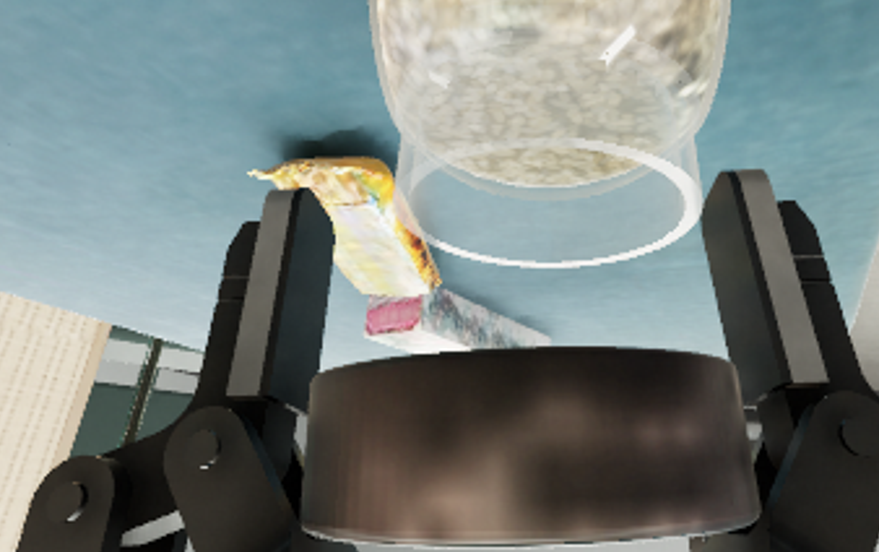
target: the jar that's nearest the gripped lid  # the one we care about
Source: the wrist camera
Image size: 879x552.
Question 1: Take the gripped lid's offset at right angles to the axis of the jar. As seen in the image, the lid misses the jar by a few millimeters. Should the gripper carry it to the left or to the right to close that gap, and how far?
To the right, 3.9 mm

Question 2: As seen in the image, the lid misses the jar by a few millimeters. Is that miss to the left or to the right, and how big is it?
To the left, 3.9 mm

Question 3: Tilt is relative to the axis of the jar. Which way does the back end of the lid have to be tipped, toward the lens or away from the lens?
Toward the lens

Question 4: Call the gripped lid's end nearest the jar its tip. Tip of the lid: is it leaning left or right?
Left.

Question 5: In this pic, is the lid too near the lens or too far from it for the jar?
Too near

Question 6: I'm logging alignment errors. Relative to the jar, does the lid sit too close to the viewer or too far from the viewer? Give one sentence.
It sits too close to the viewer.

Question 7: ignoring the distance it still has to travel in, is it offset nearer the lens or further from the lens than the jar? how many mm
nearer the lens, 9.3 mm
